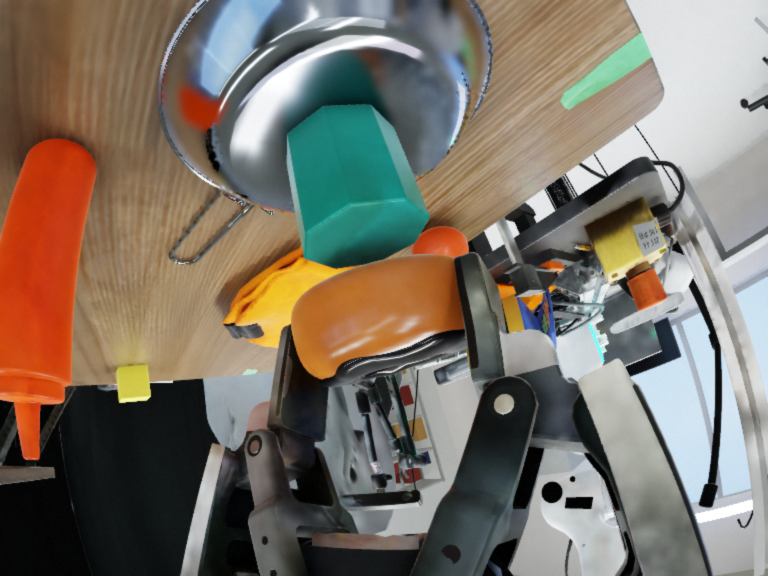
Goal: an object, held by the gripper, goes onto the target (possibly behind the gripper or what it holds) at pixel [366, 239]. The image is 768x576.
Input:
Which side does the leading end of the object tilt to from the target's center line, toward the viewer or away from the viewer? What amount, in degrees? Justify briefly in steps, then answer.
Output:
If it were straight, the object would be seen about 70° from end-on
It's seen about 75° from end-on
Its back end leans 75 - 70 = 5° away from the viewer, so its leading end points toward the viewer
=> 5° toward
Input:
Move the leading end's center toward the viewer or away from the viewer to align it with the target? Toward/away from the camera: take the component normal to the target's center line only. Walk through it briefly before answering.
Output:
Leading end at (377, 285), target at (366, 239)
Gap along the axis ≈ 9.7 mm
Pushed straight on, it lands at (369, 259)
Its miss has a component of 20.1 px away from the viewer
Scale that way ≈ 1.36 px/mm
Offset = 20.1 / 1.36 = 14.8 mm
=> Toward
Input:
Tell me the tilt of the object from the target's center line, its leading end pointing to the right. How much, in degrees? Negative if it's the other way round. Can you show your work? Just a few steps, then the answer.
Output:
Leading end at (377, 285)
20 mm back along its center line: (392, 344)
If it were straight, that would be at (393, 343)
The difference has a component of 1.8 px to the left
At about 3.19 px/mm, that's 1.8 / 3.19 = 0.6 mm
Its back end leans asin(0.6 / 20) = 2° that way, so its leading end points to the right
=> 2
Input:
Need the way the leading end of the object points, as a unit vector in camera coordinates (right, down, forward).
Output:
[-0.24, -0.94, 0.25]
